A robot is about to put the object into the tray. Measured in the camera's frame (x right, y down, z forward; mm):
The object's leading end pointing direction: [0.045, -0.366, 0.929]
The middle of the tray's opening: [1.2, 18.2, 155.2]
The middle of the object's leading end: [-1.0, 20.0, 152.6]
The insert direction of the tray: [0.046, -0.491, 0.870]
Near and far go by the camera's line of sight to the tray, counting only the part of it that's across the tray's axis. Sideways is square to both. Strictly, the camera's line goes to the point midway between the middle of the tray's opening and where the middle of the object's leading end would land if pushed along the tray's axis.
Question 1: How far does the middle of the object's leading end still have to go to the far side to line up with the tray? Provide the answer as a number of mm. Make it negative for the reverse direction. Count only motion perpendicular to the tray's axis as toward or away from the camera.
-0.4

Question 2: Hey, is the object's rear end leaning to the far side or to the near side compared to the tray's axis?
near side

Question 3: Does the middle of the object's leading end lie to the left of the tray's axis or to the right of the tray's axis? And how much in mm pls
left, 2.1 mm
